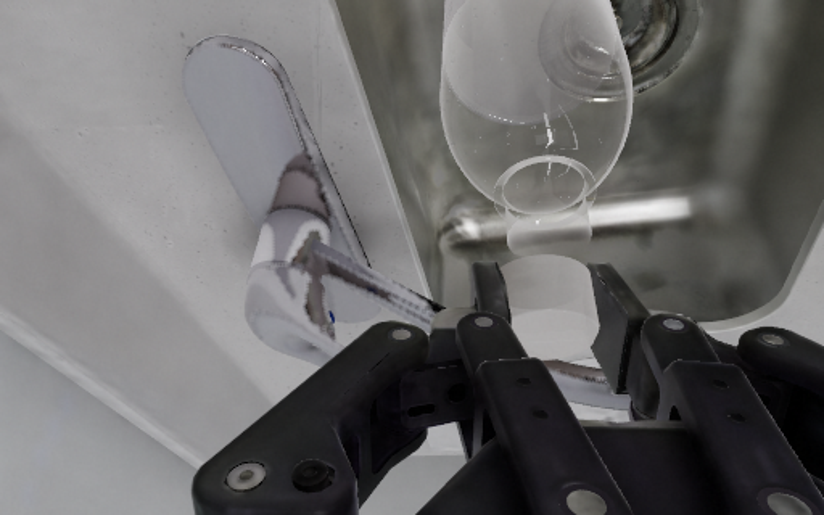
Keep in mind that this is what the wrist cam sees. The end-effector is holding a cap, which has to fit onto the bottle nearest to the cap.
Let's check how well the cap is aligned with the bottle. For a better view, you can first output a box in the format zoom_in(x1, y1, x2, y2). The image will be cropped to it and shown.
zoom_in(390, 100, 700, 410)
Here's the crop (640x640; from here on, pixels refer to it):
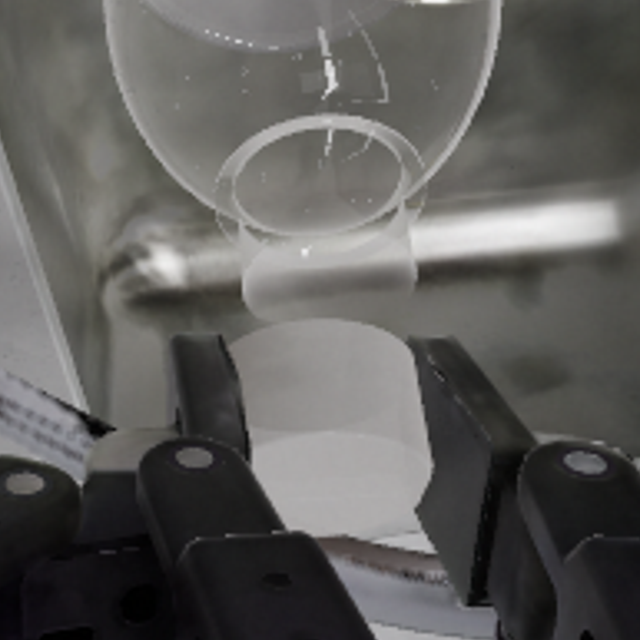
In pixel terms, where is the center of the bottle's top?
[319, 202]
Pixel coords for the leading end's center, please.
[308, 379]
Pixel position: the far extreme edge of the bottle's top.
[325, 270]
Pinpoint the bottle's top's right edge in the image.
[427, 188]
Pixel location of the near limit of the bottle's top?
[311, 124]
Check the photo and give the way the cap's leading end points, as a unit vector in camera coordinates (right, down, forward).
[0.03, -0.81, 0.58]
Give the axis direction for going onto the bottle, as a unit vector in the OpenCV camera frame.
[0.06, -0.78, 0.63]
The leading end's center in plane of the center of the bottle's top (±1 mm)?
no
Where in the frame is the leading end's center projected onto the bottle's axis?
[339, 375]
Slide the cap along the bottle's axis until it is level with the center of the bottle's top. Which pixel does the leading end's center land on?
[292, 206]
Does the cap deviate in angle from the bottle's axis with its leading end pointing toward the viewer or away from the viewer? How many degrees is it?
4° toward
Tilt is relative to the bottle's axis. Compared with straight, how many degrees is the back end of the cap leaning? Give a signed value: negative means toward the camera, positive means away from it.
+4°
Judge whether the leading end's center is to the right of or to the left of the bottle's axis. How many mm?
4.2 mm left
